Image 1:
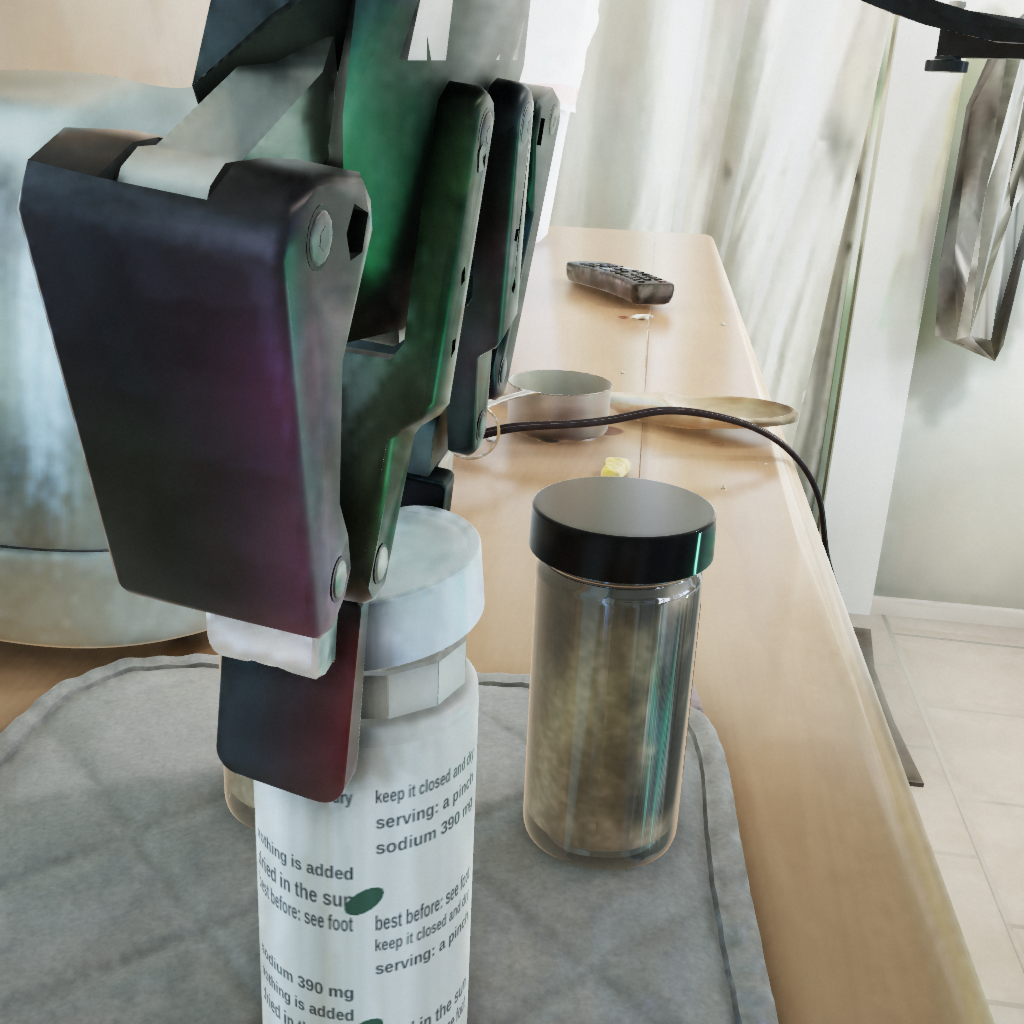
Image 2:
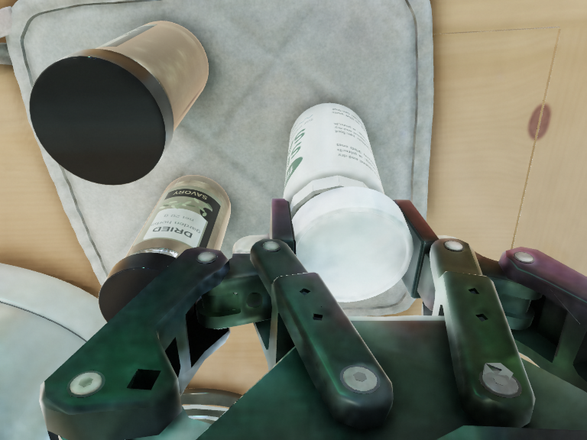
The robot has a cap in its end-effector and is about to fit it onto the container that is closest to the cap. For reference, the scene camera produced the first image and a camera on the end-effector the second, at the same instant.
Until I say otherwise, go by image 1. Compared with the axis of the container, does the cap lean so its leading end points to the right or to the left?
Right
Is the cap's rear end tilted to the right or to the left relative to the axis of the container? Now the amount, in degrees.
Left, 5 degrees
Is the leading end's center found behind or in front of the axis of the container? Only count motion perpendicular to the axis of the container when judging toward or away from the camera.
In front
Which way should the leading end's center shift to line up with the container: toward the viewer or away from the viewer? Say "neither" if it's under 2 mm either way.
Away
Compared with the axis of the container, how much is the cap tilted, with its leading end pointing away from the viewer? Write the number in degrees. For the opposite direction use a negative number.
2
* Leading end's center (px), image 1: (363, 610)
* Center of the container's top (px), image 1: (366, 627)
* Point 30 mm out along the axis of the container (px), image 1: (365, 464)
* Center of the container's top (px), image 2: (335, 230)
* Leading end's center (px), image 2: (346, 236)
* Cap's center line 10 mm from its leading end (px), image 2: (350, 254)
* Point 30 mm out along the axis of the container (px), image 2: (341, 283)
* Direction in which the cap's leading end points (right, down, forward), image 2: [-0.05, -0.58, 0.81]
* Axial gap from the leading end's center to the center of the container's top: 4.9 mm
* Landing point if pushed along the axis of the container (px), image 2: (345, 228)
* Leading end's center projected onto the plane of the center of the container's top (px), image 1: (363, 636)
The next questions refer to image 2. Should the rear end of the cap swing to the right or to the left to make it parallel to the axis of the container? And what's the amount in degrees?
Left, 3 degrees
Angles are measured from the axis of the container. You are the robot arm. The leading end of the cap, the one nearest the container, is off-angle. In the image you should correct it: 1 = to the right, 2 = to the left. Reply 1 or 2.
1
